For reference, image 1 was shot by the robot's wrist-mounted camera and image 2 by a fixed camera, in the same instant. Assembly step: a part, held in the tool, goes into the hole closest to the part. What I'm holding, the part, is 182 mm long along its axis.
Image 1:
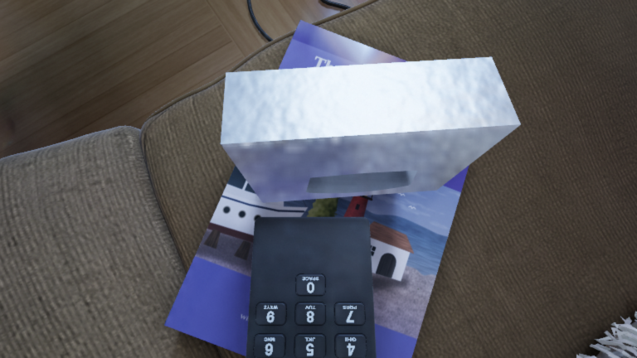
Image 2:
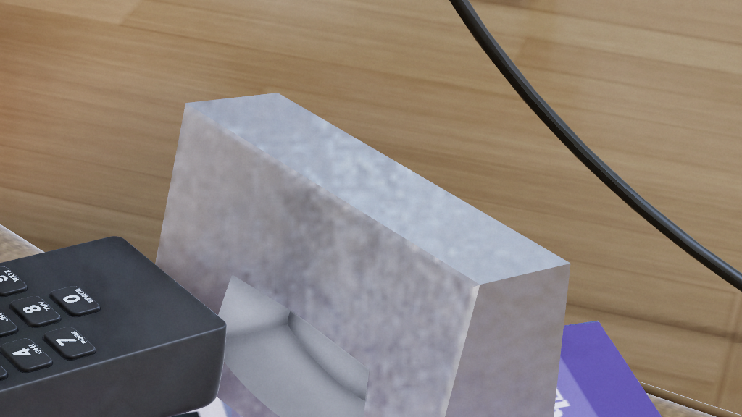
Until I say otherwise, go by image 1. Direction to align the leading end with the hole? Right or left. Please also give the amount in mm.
right, 21.9 mm
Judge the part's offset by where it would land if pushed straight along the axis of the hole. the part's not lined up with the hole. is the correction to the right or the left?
to the right
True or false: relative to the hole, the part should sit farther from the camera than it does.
True
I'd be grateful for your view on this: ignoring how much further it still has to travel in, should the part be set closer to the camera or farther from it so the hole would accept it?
farther
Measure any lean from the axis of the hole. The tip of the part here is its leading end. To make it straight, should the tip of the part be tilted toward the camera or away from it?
The tip should be tilted 5° away from the camera.
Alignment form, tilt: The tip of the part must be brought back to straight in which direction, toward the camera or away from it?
The tip must be brought back 5° away from the camera.
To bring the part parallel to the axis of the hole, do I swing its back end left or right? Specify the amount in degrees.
right, 5°
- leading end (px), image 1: (312, 218)
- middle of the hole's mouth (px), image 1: (360, 183)
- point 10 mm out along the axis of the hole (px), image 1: (363, 205)
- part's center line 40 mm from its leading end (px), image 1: (311, 325)
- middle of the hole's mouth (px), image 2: (287, 366)
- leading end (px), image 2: (172, 320)
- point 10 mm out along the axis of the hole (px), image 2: (252, 375)
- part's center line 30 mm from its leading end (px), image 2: (49, 353)
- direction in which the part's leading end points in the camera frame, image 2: [0.77, -0.19, 0.61]
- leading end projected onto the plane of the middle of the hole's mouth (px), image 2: (224, 309)
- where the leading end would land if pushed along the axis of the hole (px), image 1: (310, 185)
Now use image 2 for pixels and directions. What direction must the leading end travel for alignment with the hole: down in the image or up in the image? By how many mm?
down, 15.0 mm
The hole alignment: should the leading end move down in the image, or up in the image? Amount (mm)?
down, 15.0 mm
